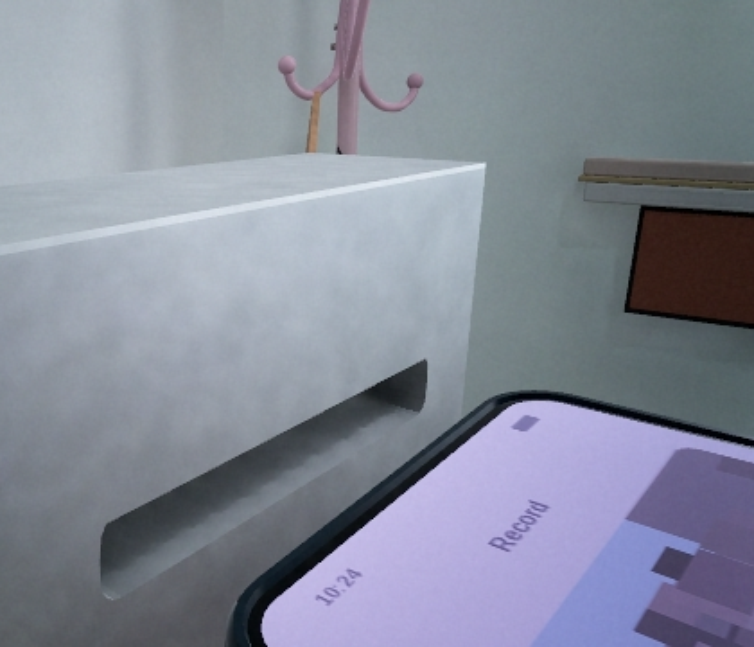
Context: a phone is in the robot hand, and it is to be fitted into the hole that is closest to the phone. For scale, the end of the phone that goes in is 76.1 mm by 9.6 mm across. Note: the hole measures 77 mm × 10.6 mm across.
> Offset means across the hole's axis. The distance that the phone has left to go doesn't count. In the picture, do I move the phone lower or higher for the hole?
Move it higher in the picture.
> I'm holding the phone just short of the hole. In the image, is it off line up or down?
down
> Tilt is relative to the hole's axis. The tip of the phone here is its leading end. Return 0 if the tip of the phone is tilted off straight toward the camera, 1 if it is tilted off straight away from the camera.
1
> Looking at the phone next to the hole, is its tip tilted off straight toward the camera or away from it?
Its tip is tilted off away from the camera.
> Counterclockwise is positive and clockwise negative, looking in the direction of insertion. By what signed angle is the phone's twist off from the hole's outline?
+5°
